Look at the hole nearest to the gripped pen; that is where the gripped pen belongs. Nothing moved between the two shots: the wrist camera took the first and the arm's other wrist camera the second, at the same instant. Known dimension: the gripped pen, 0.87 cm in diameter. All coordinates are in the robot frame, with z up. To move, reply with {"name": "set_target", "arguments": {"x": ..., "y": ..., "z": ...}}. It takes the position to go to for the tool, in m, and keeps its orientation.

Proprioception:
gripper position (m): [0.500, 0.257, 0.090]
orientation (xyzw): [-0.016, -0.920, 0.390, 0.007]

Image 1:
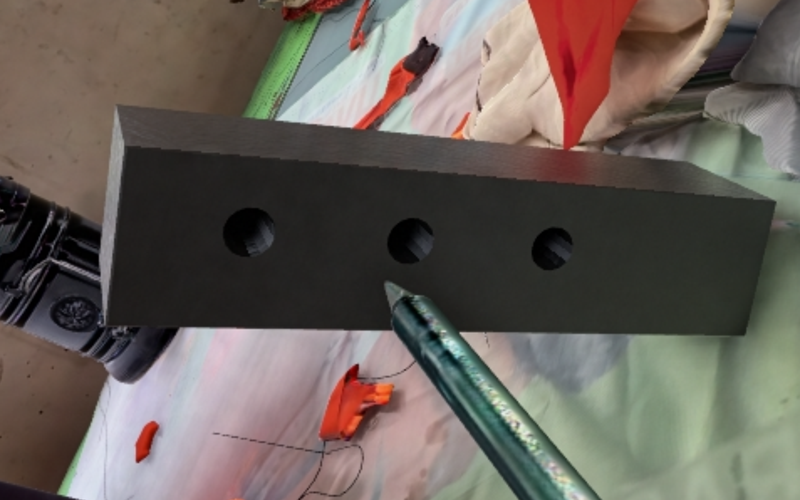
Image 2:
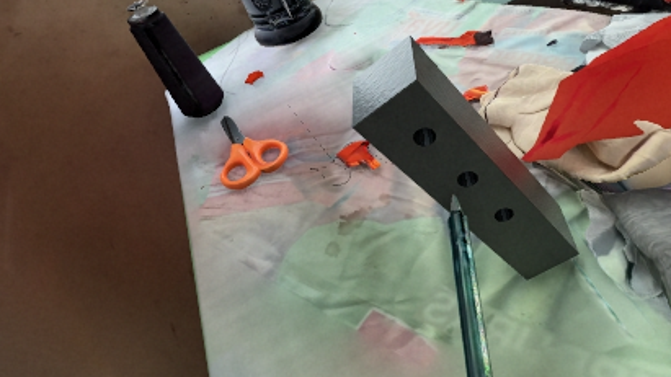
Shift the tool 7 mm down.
{"name": "set_target", "arguments": {"x": 0.500, "y": 0.257, "z": 0.083}}
